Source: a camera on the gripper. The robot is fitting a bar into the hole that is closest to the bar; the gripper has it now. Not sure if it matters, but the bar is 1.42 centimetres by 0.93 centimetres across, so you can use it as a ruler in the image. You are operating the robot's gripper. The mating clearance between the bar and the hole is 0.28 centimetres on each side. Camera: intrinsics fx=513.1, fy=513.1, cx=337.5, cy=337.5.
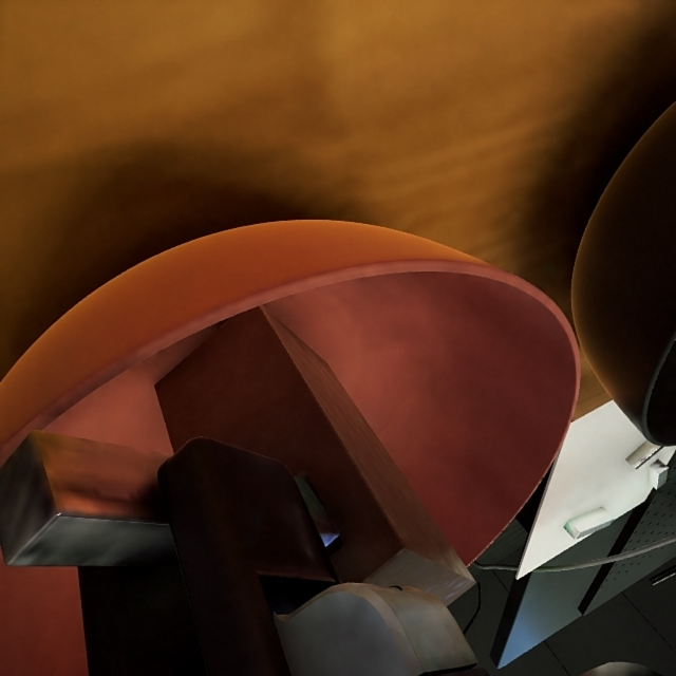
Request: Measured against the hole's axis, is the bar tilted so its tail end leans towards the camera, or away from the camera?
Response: Towards
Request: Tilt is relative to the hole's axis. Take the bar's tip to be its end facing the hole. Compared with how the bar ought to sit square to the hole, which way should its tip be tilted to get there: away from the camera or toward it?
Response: Toward it
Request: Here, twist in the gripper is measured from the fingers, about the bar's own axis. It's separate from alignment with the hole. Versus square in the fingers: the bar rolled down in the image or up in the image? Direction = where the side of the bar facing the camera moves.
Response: Up
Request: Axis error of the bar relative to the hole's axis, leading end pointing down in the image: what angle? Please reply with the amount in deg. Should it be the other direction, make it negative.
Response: -10
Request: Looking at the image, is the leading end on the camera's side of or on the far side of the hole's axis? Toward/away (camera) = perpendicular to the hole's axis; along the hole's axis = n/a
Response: Camera's side
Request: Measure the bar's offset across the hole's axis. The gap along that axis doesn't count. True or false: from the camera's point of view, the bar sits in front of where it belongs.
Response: True
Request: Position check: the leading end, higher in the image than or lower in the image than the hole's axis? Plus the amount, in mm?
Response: 1.9 mm higher
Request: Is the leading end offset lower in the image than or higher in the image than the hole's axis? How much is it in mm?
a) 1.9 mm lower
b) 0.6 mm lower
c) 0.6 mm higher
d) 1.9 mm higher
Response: d
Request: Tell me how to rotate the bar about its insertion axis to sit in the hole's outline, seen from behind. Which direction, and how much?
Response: Clockwise, 4 degrees
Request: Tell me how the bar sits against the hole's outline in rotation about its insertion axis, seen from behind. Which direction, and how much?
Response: Counterclockwise, 4 degrees
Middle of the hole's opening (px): x=296, y=526
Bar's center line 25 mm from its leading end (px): x=221, y=513
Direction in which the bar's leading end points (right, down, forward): [0.50, 0.33, 0.80]
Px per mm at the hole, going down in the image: 5.1
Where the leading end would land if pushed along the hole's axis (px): x=316, y=524
